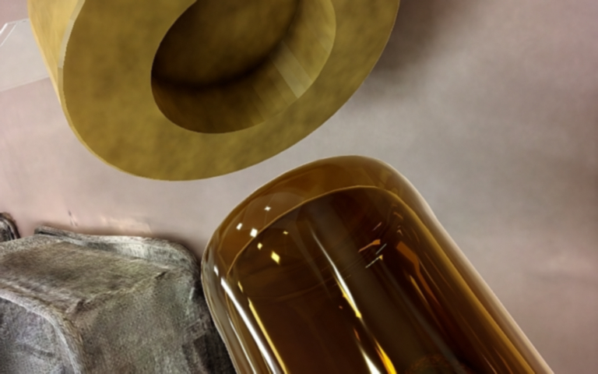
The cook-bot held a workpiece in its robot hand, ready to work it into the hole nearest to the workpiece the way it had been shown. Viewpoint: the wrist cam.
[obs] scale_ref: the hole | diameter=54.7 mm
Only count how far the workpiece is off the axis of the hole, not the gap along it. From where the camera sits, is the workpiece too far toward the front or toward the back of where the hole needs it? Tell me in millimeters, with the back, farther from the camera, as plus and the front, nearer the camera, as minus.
+3.1 mm

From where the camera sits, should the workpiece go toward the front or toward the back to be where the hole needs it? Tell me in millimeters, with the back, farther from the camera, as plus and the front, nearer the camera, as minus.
-3.1 mm

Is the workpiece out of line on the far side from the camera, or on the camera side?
On the far side from the camera, 3.1 mm.

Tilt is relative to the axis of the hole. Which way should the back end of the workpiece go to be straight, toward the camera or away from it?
Away from the camera, by 5°.

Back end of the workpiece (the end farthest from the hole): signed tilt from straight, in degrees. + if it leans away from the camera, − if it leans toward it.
-5°

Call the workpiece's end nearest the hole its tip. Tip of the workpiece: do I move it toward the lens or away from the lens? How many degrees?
Toward the lens, 5°

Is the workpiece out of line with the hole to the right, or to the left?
left
